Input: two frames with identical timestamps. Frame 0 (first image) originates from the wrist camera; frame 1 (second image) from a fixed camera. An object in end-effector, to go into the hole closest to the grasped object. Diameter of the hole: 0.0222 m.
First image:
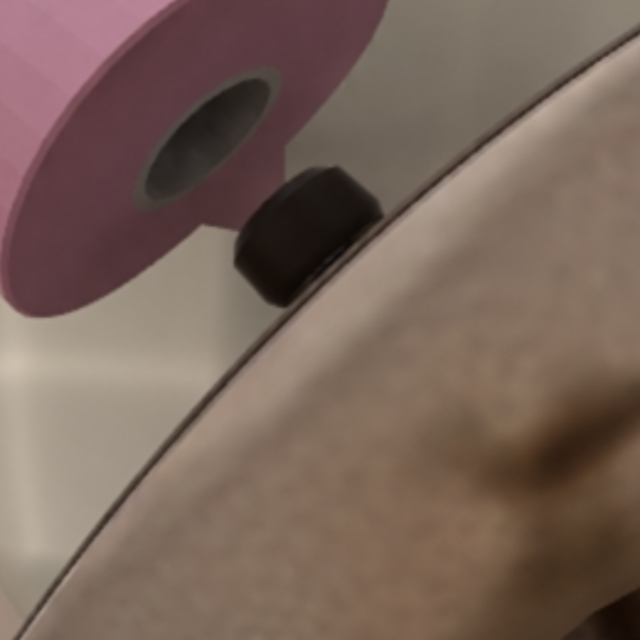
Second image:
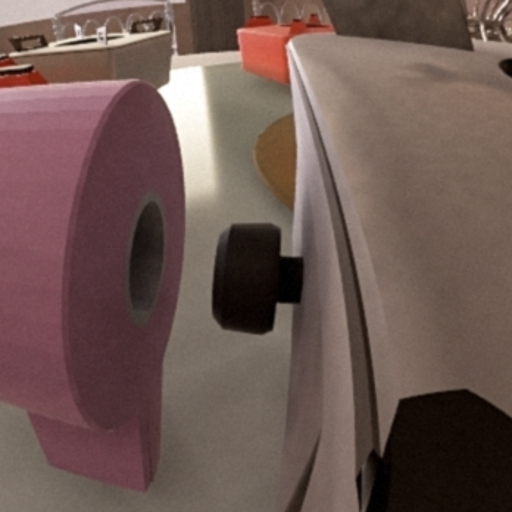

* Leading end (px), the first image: (276, 207)
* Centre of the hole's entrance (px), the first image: (208, 140)
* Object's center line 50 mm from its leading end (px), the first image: (517, 461)
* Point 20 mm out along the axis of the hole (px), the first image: (311, 234)
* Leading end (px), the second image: (218, 275)
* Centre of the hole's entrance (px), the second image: (148, 258)
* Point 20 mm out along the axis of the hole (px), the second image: (254, 267)
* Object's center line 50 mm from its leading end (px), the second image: (471, 281)
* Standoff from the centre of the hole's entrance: 13.5 mm
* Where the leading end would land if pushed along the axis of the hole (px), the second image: (148, 269)
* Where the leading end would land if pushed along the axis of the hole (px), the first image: (209, 145)
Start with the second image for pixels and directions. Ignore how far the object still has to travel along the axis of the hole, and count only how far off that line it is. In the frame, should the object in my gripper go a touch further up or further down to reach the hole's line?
up
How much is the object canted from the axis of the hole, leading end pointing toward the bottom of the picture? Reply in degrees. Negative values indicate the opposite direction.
+1
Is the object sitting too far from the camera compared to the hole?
Yes
